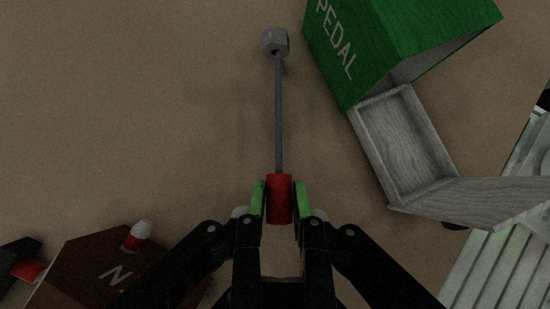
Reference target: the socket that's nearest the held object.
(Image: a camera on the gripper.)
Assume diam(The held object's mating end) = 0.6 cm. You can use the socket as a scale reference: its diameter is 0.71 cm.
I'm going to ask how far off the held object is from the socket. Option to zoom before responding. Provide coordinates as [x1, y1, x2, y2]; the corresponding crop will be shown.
[230, 0, 330, 100]
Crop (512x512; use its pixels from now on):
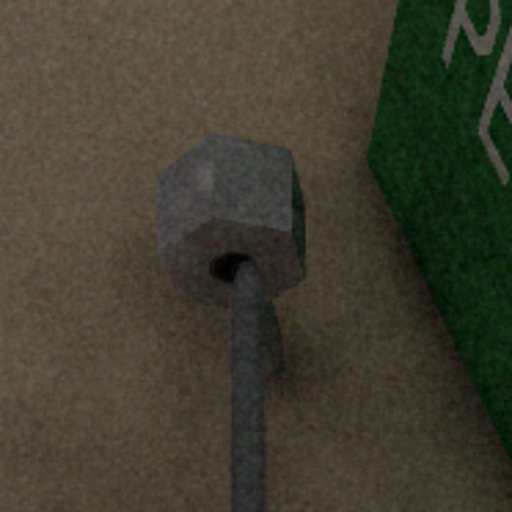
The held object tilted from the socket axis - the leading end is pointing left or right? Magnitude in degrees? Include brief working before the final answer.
Leading end at (246, 263)
30 mm back along its center line: (247, 429)
If it were straight, that would be at (248, 430)
The difference has a component of 0.9 px left
At about 6.03 px/mm, that's 0.9 / 6.03 = 0.1 mm
Its back end leans asin(0.1 / 30) = 0° that way
Answer: 0°
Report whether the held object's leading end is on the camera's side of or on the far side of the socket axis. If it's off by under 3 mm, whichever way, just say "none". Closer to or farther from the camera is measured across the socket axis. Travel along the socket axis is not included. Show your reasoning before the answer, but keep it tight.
Leading end at (246, 263), socket at (233, 268)
Gap along the axis ≈ 3.0 mm
Pushed straight in, it lands at (246, 247)
Its miss has a component of 19.8 px towards the camera
Scale that way ≈ 3.77 px/mm
Offset = 19.8 / 3.77 = 5.3 mm
Answer: camera's side
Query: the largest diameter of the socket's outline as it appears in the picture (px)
41
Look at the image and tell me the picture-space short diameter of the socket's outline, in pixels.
26
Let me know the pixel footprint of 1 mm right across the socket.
5.7
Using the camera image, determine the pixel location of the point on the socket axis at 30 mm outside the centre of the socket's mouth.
(235, 429)
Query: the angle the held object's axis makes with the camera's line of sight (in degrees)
54
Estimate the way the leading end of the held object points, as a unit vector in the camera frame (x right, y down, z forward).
[0.00, -0.99, 0.15]
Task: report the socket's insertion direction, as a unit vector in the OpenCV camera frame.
[-0.01, -0.99, 0.14]
